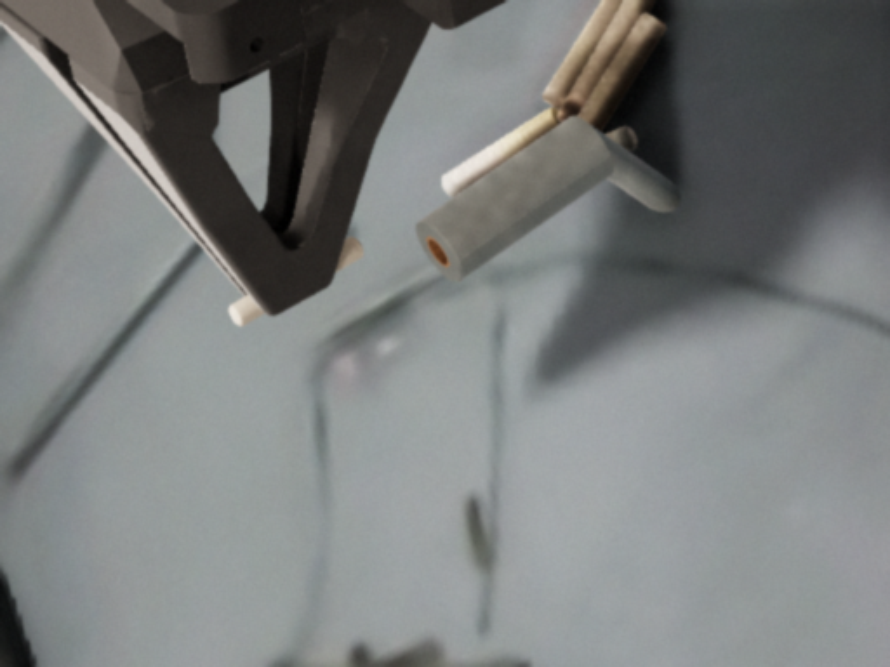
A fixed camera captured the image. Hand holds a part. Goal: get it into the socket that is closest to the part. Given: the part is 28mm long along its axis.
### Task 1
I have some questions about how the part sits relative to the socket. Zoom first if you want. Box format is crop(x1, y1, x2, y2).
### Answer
crop(250, 90, 540, 380)
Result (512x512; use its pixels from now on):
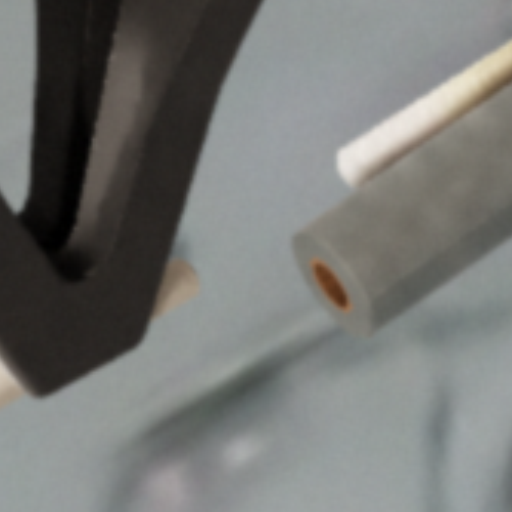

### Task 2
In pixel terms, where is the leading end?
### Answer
(189, 274)

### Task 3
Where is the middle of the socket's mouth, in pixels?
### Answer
(331, 285)

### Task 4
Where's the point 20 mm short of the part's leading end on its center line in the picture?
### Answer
(35, 363)

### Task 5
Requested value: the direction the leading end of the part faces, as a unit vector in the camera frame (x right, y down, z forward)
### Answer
[0.80, -0.47, 0.37]

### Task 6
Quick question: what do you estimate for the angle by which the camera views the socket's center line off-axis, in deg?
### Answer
72°

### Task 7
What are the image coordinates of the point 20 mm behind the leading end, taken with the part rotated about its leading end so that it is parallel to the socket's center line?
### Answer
(39, 378)

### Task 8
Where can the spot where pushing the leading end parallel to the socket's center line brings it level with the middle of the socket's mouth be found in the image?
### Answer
(283, 211)

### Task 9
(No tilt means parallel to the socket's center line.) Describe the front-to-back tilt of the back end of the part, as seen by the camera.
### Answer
Leaning toward the camera

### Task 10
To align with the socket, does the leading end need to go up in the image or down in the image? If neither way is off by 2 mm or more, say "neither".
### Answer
down

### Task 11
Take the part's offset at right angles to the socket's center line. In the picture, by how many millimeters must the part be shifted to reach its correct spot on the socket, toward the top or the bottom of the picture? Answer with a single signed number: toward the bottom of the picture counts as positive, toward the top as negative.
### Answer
+9.4 mm

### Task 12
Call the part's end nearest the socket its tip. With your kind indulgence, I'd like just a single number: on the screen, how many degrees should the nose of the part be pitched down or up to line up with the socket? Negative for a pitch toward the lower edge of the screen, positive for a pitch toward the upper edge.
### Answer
+4°

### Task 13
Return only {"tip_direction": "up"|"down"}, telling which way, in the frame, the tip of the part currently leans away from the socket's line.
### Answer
{"tip_direction": "down"}
